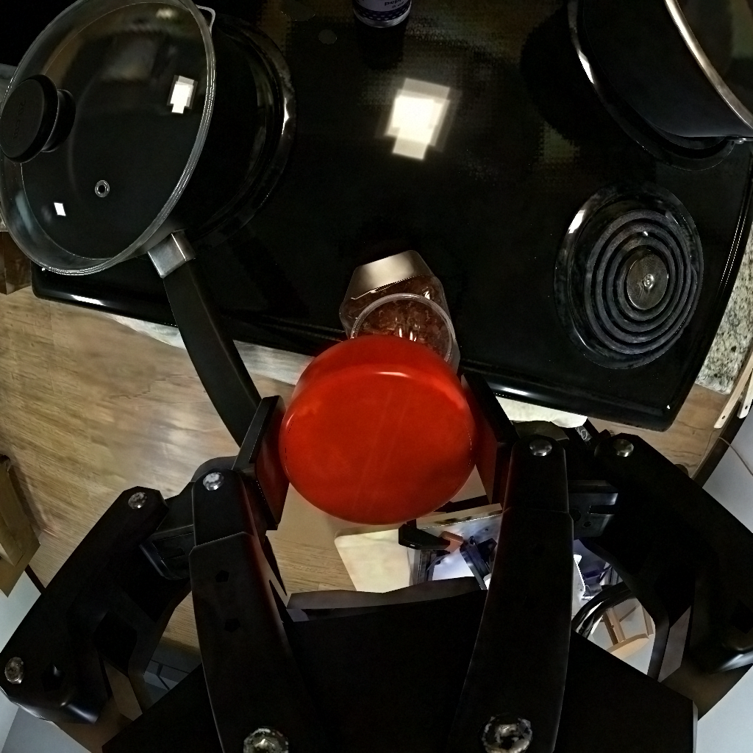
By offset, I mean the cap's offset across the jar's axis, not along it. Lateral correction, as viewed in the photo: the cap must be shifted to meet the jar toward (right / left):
Right
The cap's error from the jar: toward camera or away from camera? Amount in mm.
Toward camera, 7.2 mm.
